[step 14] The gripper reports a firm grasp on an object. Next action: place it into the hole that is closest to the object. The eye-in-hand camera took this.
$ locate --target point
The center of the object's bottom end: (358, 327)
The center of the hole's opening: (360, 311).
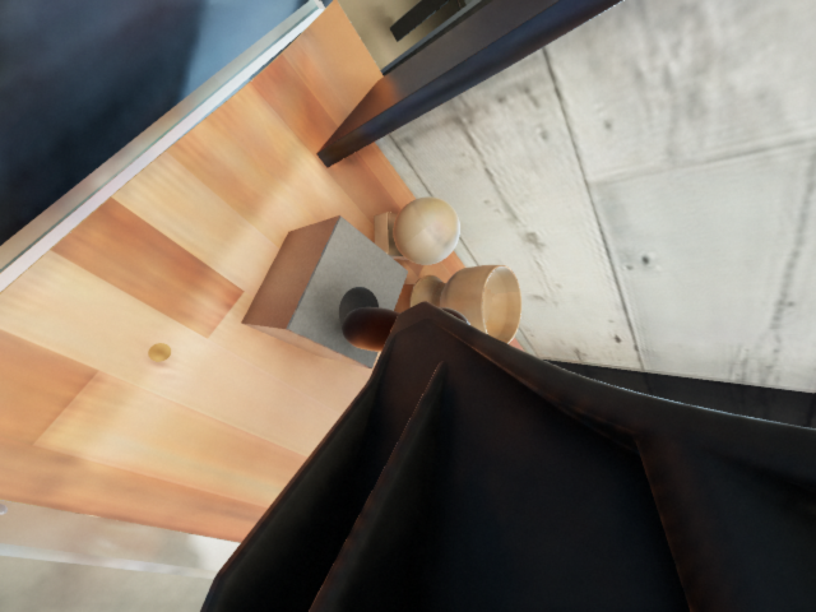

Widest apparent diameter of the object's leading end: 37 px
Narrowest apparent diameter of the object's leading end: 33 px
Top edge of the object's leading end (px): (359, 309)
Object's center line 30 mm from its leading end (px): (389, 330)
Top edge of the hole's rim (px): (362, 286)
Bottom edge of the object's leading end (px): (357, 345)
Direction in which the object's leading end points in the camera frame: [-0.53, 0.01, 0.85]
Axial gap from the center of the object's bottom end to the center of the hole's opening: 4 mm
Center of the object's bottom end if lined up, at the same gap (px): (364, 311)
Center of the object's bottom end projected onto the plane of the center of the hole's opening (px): (353, 326)
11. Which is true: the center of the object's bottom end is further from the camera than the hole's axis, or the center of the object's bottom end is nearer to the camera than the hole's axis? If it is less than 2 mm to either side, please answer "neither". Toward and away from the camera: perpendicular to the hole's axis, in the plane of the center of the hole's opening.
Nearer
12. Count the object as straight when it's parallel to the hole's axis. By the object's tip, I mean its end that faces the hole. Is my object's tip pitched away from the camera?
Yes.
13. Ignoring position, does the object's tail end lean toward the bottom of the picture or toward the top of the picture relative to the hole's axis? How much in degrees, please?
0°
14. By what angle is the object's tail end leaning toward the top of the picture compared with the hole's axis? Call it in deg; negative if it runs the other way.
0
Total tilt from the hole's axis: 13°
